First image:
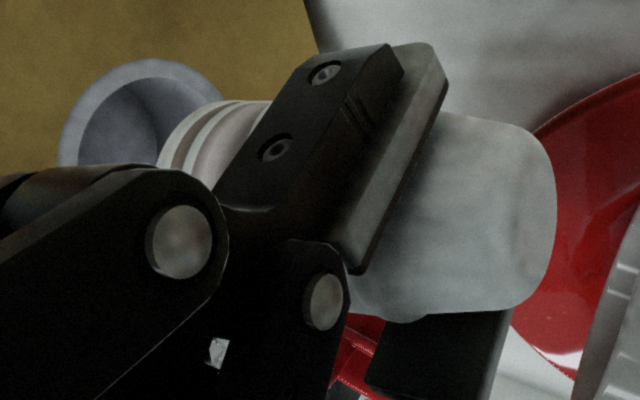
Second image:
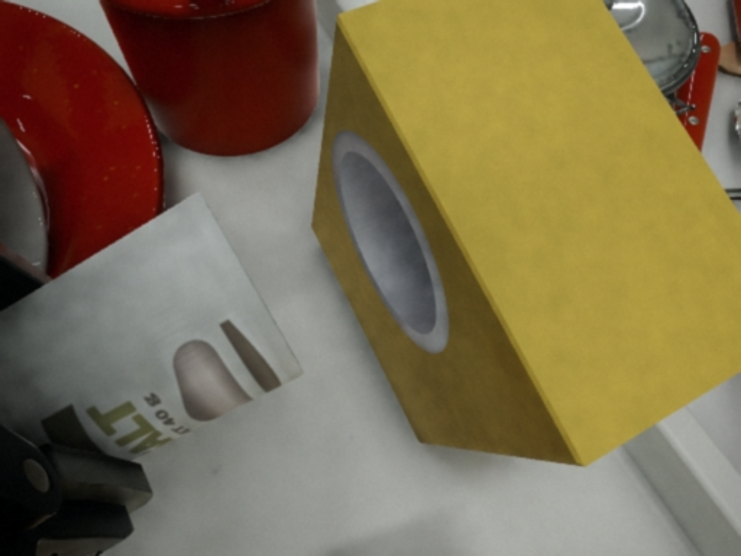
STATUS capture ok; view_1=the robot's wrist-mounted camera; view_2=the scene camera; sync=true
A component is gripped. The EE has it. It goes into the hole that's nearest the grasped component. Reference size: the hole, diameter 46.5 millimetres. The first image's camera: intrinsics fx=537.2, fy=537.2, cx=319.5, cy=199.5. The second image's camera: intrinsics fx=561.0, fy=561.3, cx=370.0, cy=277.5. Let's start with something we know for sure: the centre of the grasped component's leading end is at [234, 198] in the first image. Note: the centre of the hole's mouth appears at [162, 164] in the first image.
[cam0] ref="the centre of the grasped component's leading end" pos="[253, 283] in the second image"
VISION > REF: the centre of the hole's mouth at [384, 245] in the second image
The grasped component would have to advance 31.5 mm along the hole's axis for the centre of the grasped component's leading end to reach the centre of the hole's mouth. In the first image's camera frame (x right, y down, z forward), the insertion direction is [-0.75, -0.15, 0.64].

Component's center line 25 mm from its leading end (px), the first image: [314, 203]
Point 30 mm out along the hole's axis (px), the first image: [233, 178]
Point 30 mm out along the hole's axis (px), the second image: [267, 298]
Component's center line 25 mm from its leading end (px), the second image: [148, 341]
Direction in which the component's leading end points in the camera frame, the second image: [0.85, -0.49, 0.18]
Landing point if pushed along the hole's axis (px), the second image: [379, 228]
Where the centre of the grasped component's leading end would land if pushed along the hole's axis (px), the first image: [159, 181]
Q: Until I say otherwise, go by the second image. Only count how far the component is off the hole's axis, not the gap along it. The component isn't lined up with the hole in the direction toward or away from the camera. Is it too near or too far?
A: Too near
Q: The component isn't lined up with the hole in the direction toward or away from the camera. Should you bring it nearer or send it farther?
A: Farther
